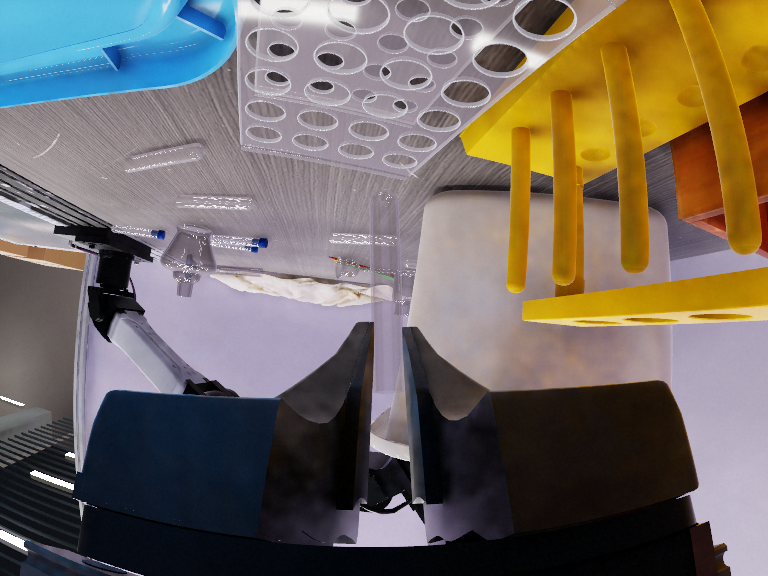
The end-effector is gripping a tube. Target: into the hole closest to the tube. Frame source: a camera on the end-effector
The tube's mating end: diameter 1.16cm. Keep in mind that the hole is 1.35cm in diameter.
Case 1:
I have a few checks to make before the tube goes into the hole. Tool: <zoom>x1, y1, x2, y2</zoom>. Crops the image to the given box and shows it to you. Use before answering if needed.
<zoom>320, 90, 520, 290</zoom>
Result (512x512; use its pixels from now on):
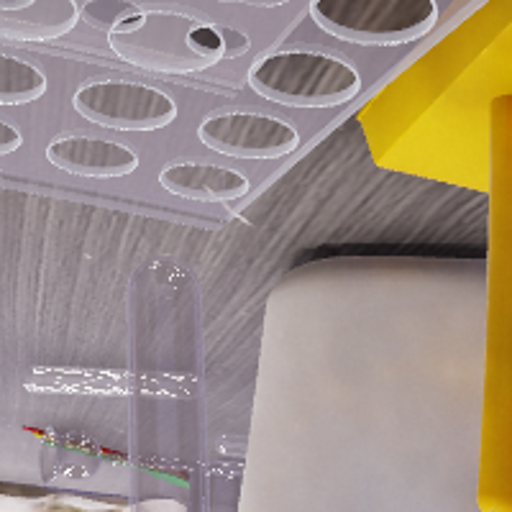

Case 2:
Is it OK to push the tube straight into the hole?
No. Swing the tube's back end 7 degrees to the left and 3 degrees further from the camera, pivoting on its leading end. Move the tube 5.1 mm to the right. Then slide it straight in.

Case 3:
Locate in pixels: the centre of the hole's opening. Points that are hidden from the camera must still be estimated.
(204, 183)

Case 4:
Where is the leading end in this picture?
(163, 258)

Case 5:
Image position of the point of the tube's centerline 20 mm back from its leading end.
(166, 380)

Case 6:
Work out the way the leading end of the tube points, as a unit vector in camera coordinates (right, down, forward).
[-0.02, -0.99, 0.15]

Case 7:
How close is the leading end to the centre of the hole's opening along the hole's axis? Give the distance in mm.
13.8 mm

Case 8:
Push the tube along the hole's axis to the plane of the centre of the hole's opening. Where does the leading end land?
(172, 178)

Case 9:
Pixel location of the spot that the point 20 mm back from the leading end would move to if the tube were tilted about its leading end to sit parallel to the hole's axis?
(149, 381)
